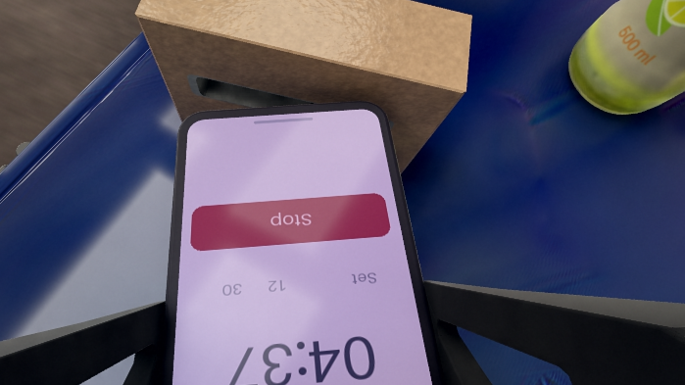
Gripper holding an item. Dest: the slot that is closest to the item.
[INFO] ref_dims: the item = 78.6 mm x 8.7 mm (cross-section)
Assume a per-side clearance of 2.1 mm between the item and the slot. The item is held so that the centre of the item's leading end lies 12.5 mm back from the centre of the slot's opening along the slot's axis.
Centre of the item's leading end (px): (283, 111)
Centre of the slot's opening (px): (291, 107)
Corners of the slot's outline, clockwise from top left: (194, 75), (387, 120), (378, 136), (200, 95)
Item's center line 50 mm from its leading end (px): (291, 228)
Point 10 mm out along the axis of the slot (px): (286, 126)
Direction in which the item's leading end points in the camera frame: [-0.09, -0.91, 0.40]
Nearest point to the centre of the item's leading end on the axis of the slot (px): (284, 131)
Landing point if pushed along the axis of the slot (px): (290, 84)
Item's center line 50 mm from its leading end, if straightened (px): (252, 231)

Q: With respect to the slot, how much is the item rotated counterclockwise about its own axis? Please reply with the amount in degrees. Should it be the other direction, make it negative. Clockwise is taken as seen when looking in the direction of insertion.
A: 6

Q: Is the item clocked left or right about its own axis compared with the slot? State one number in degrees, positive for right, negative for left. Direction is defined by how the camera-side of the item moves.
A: -6

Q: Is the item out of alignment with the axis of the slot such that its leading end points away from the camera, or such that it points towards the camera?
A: Away

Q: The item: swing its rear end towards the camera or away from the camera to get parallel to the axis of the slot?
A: Away

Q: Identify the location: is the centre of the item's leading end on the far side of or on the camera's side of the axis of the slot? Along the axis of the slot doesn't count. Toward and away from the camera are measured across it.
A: Camera's side

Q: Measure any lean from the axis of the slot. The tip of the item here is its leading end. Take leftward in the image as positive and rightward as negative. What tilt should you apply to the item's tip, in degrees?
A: -14°

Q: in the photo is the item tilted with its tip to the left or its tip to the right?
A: left
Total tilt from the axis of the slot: 17°
